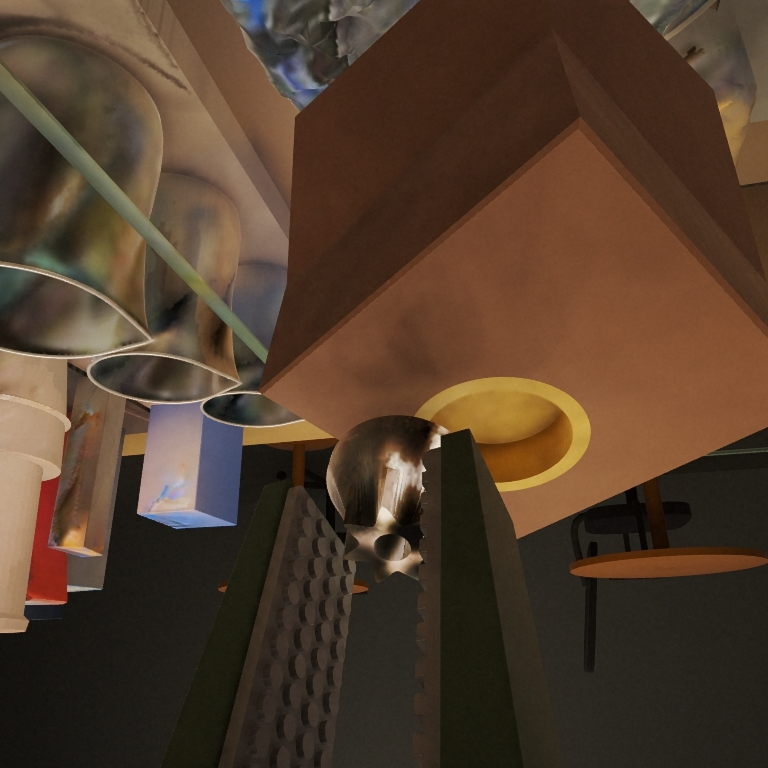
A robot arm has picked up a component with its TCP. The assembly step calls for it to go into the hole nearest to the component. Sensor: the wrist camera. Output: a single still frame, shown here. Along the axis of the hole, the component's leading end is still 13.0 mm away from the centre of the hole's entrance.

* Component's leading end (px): (402, 476)
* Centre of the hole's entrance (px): (497, 439)
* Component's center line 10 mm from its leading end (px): (396, 513)
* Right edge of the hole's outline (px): (572, 439)
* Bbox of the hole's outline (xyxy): [424, 389, 572, 482]
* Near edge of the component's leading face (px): (398, 415)
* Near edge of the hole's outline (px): (501, 389)
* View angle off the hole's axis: 51 degrees
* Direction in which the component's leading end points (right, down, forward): [0.11, -0.52, 0.85]
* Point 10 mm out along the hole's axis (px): (500, 480)
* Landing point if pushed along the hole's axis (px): (404, 422)
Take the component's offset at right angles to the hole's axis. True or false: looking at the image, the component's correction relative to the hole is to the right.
True
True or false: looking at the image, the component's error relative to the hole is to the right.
False
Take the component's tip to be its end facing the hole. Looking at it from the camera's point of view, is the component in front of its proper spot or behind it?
front
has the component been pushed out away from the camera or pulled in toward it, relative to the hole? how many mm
pulled in toward the camera, 5.5 mm
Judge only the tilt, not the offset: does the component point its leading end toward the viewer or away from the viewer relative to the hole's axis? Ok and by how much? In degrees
Away, 15 degrees
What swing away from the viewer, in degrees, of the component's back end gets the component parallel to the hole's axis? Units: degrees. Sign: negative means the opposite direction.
15
